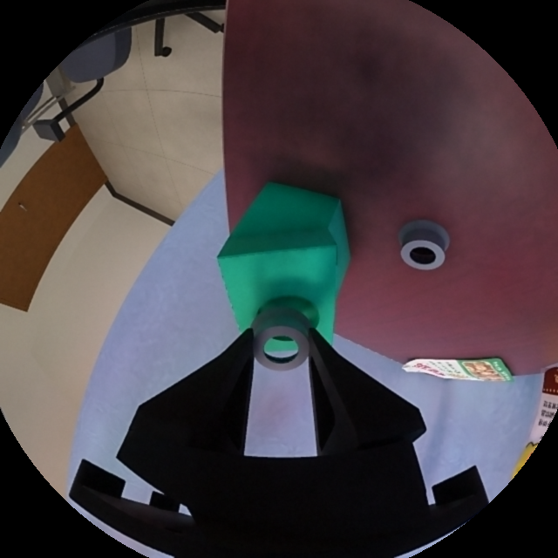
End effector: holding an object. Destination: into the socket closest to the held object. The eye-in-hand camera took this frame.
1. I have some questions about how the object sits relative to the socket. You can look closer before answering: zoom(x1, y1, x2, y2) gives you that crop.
zoom(210, 270, 350, 410)
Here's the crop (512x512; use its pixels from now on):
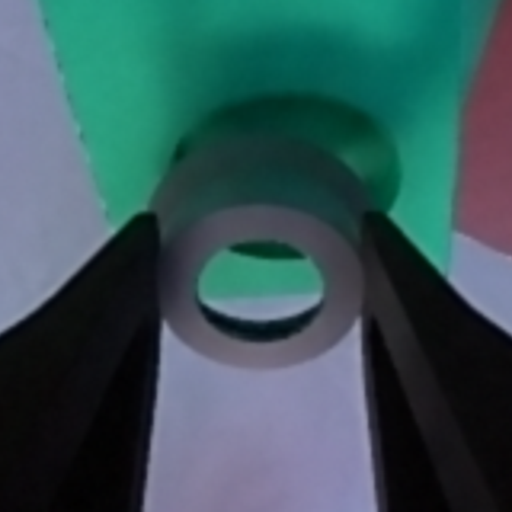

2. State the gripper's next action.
Swing the object's back end 15° away from the viewer, pivoting on its leading end. Move the object 4.0 mm to the right and 4.6 mm toward the viewer. Then slide it straight in.
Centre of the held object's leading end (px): (260, 238)
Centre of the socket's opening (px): (285, 184)
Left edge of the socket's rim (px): (168, 184)
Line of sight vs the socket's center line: 44°
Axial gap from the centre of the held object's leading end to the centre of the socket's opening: 7.8 mm
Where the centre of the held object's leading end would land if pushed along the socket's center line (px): (261, 204)
